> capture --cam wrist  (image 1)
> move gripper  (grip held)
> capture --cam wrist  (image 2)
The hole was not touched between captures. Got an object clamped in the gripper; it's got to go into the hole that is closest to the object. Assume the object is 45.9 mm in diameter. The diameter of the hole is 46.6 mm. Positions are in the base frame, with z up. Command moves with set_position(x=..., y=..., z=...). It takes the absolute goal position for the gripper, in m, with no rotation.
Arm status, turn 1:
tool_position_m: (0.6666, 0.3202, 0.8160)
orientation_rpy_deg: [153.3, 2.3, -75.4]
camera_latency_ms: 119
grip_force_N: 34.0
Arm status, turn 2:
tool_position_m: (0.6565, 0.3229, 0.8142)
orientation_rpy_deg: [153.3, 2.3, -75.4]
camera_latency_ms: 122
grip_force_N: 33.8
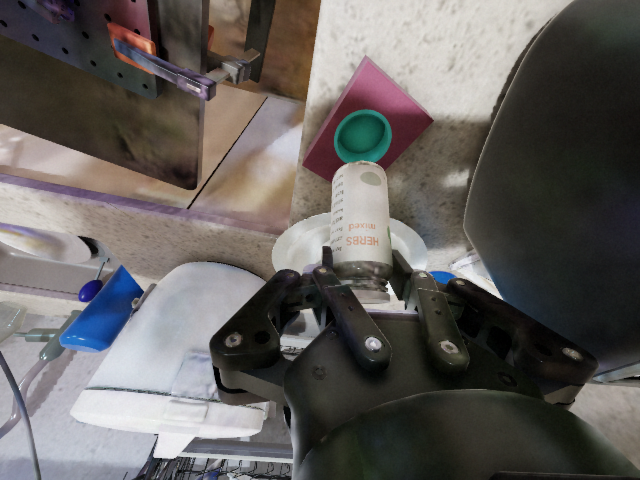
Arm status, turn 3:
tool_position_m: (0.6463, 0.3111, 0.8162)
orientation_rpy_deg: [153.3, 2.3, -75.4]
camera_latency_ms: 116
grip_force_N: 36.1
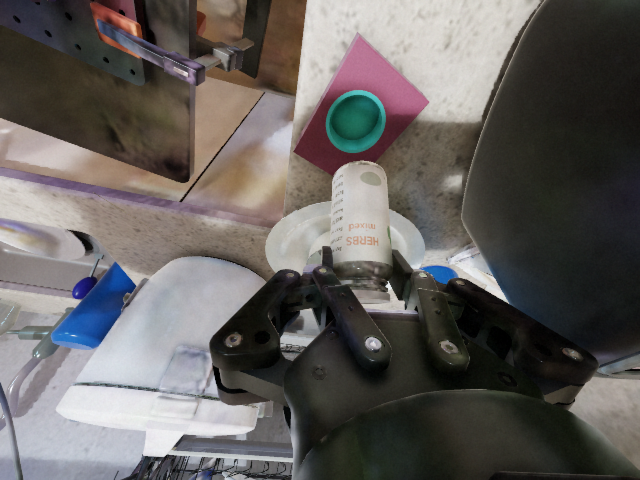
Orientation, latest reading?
[153.3, 2.3, -75.4]
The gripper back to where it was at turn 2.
set_position(x=0.6565, y=0.3229, z=0.8142)
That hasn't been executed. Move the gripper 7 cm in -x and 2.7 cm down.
set_position(x=0.5763, y=0.3111, z=0.7892)
